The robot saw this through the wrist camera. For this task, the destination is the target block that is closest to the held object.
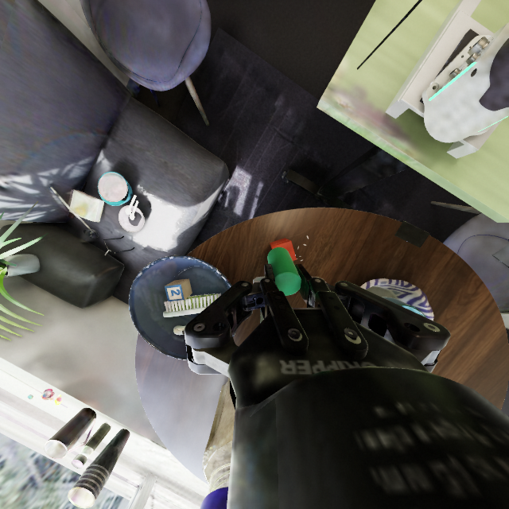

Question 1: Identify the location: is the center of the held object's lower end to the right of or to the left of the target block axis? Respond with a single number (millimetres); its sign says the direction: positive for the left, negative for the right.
9.9
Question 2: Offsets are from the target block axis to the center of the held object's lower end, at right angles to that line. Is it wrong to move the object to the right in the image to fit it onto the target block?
No
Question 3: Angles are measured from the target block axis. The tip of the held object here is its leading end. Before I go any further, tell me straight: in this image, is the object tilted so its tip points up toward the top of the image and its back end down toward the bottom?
Yes
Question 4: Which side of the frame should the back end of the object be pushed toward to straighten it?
Left
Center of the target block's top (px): [284, 253]
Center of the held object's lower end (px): [278, 256]
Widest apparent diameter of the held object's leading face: 22 px
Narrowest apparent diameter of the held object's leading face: 19 px
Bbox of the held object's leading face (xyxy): [267, 246, 289, 266]
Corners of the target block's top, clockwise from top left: [271, 246], [291, 240], [296, 259], [277, 265]
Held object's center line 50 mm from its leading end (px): [285, 279]
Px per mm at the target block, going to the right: 0.7
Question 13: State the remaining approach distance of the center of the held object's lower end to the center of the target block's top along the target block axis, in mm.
Unclear when looking along the axis: roughly 4 to 27 mm. A look from the side would settle it.
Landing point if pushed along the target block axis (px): [277, 254]
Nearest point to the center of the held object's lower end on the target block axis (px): [286, 255]
